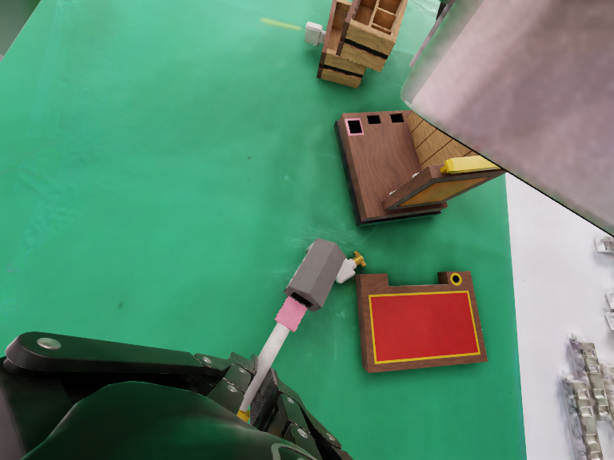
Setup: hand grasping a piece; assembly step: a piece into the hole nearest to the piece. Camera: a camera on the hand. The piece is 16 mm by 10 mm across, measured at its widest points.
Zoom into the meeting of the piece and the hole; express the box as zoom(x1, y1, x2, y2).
zoom(230, 270, 360, 400)
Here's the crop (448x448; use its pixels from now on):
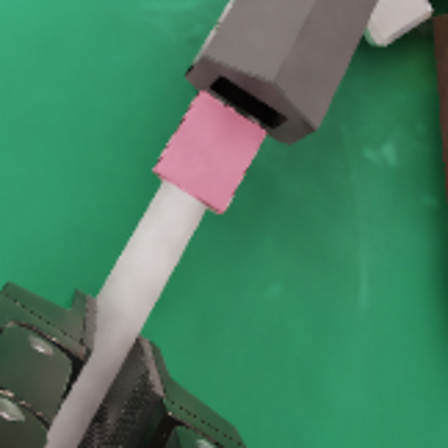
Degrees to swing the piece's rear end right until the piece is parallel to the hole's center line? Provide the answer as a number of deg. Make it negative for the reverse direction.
0
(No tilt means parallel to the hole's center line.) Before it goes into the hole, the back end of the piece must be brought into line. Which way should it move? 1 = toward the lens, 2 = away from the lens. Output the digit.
1
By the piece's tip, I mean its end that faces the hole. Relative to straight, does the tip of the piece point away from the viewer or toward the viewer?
toward
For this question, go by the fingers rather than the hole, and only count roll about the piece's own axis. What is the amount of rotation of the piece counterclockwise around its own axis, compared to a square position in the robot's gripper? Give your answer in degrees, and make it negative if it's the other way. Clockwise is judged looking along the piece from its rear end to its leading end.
4
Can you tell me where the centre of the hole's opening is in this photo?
(247, 103)
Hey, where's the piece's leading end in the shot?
(231, 112)
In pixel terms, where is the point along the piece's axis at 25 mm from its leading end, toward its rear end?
(166, 227)
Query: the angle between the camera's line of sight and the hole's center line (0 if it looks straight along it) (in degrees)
70°
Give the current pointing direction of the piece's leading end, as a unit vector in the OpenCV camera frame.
[0.48, -0.76, 0.43]
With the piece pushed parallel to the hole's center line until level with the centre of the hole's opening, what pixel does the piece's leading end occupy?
(239, 97)
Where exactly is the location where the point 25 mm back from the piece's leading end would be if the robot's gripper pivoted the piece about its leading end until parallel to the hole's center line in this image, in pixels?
(168, 225)
